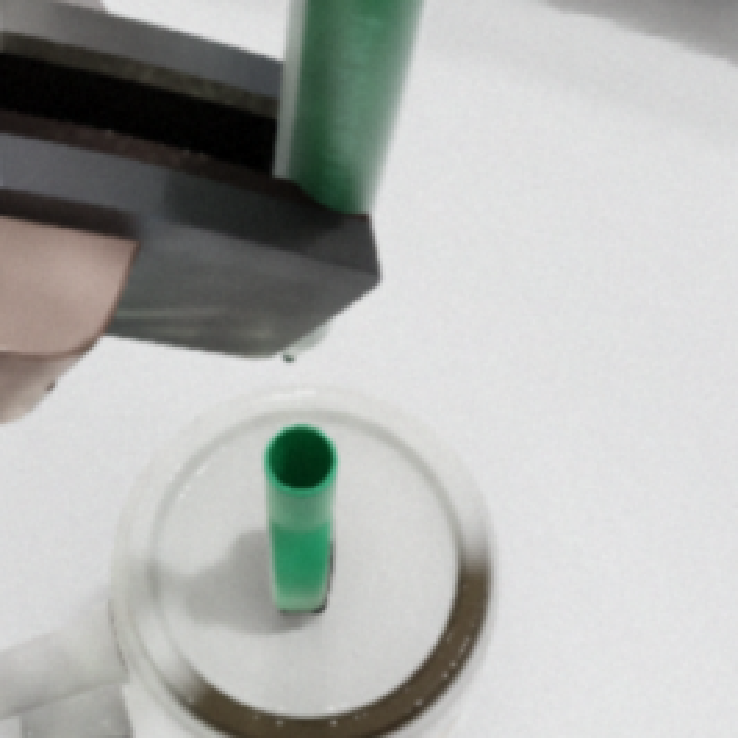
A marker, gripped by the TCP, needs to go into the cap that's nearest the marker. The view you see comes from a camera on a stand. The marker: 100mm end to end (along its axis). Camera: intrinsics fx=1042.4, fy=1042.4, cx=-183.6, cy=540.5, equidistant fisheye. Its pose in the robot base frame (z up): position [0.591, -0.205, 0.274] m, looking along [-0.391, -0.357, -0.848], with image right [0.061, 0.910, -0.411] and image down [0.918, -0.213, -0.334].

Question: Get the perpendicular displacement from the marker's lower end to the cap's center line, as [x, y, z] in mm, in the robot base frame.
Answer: [6.8, -0.1, 0.0]

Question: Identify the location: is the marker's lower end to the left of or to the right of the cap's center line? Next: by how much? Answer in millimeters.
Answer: left, 1.6 mm

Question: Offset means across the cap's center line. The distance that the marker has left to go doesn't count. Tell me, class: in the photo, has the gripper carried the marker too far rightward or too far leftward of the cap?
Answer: It has carried it too far leftward.

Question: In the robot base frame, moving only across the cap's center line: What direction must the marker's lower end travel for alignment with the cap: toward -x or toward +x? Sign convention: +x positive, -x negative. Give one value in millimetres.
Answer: 6.8

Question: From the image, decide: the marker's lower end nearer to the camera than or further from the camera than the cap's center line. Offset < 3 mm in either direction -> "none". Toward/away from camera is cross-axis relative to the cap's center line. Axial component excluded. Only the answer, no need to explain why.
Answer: further

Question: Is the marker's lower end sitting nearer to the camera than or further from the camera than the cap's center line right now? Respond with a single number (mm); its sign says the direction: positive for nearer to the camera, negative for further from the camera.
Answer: -6.6

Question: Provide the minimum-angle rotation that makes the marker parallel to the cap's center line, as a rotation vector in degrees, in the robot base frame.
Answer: [5, -8, 0]

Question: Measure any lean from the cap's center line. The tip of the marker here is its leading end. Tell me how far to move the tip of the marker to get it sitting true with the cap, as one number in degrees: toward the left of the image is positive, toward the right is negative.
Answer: -7°

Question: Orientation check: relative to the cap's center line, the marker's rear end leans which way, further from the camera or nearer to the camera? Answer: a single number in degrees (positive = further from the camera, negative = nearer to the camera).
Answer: -6

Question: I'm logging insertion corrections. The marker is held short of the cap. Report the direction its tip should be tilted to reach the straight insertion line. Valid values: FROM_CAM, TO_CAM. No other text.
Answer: TO_CAM

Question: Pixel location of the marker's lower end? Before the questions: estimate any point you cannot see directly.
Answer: [287, 362]

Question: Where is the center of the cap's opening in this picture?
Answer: [300, 458]

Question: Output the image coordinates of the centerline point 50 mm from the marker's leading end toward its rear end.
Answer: [335, 137]

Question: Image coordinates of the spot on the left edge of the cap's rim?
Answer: [267, 458]

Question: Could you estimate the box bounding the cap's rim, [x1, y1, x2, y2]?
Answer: [267, 427, 333, 489]

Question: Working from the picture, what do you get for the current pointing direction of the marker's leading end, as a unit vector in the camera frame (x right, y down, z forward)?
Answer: [0.32, 0.23, 0.92]

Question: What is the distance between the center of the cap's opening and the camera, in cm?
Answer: 14.9 cm

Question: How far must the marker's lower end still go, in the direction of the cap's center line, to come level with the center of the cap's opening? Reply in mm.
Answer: 15.3 mm

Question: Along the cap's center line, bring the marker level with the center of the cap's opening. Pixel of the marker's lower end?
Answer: [289, 415]

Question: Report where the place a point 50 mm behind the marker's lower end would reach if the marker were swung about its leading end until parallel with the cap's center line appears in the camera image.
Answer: [266, 90]

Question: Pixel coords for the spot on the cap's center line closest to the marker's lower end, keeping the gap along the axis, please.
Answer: [300, 408]
